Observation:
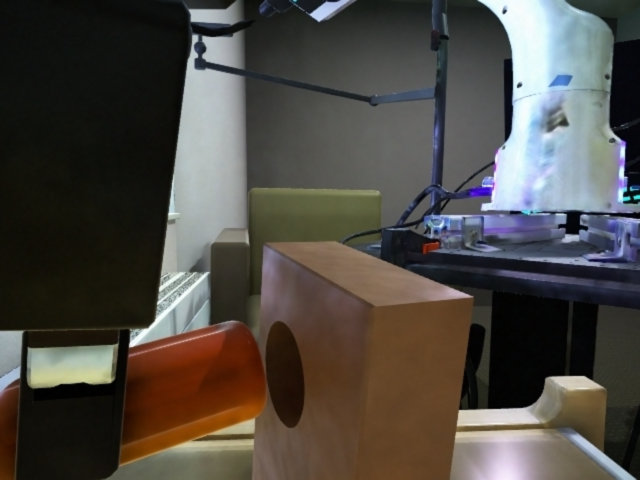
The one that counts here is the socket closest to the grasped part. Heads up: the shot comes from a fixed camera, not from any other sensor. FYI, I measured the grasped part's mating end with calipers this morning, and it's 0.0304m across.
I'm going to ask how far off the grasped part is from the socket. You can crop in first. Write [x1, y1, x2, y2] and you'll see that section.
[70, 200, 350, 480]
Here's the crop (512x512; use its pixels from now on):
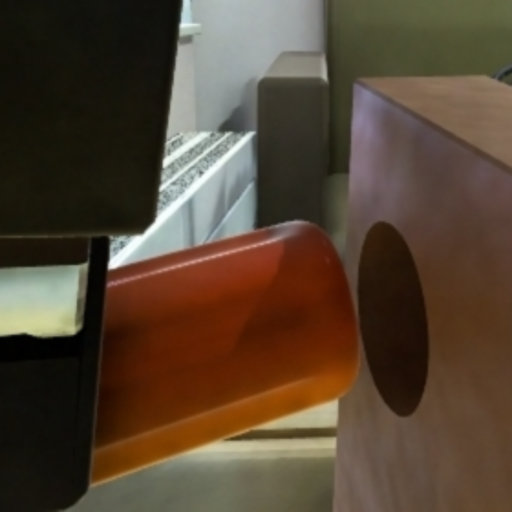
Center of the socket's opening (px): (389, 316)
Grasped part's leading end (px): (339, 299)
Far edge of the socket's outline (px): (359, 320)
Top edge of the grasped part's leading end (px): (320, 222)
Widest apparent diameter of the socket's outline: 197 px
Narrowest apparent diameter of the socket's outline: 67 px
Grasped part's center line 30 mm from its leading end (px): (157, 354)
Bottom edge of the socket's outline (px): (401, 417)
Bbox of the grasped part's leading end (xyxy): [315, 222, 366, 379]
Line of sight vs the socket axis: 69.3 degrees
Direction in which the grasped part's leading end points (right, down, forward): [0.90, -0.18, 0.39]
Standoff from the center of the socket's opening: 7.2 mm
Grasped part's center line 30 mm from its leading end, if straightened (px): (155, 326)
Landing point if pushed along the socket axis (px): (378, 294)

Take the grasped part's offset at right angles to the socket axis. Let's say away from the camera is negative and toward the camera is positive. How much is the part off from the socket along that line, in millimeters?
-4.0 mm

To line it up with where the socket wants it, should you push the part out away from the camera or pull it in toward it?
Pull in

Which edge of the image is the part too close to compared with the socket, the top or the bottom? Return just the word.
top

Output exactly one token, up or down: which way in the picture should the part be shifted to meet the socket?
down

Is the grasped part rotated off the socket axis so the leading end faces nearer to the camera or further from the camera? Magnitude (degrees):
Nearer, 5.7 degrees

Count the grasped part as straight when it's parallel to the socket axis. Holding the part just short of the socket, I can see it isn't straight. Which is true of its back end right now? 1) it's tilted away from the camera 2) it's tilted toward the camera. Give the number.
1

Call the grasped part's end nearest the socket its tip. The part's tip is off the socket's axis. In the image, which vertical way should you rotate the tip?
Down

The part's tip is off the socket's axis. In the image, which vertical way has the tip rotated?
Up
